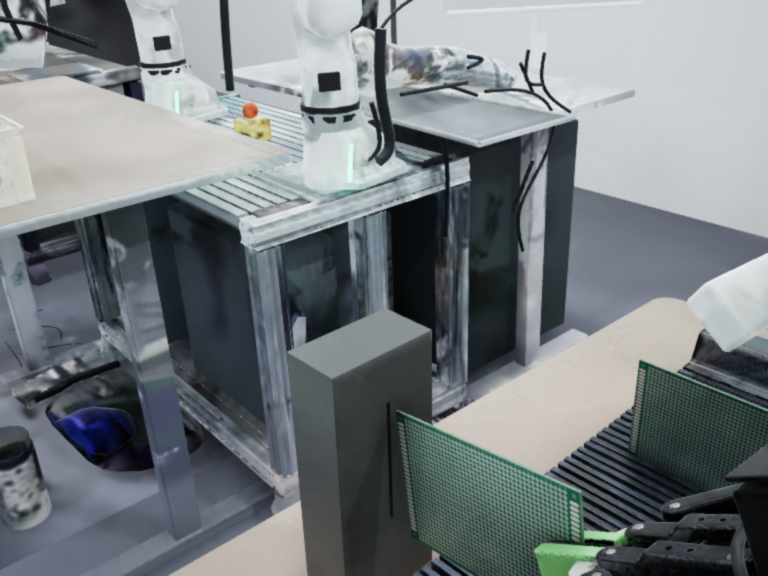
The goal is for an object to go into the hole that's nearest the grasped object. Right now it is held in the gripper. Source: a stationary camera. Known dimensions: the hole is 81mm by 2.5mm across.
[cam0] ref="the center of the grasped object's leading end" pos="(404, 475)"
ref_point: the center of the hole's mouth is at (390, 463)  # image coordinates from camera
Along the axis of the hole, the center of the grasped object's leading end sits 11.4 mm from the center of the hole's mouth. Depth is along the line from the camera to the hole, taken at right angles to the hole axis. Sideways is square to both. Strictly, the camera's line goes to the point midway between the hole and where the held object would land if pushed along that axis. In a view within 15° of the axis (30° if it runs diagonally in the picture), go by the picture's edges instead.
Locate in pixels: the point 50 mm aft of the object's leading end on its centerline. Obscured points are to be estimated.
(469, 509)
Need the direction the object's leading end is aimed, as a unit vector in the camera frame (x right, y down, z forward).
[-0.63, -0.17, 0.76]
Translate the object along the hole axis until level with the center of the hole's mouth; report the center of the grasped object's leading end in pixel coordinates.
(390, 465)
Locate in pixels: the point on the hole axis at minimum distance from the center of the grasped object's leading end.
(404, 472)
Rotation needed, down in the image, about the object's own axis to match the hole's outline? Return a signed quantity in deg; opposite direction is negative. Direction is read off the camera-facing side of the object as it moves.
1
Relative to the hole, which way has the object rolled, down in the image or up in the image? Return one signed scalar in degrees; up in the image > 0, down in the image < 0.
1
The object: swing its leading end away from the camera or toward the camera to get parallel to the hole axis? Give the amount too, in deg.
Toward, 8°
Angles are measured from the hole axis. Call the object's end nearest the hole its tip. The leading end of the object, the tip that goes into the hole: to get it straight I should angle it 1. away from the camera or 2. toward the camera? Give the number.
2
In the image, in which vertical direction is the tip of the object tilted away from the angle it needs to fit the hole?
Down
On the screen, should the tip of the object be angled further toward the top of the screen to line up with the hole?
Yes
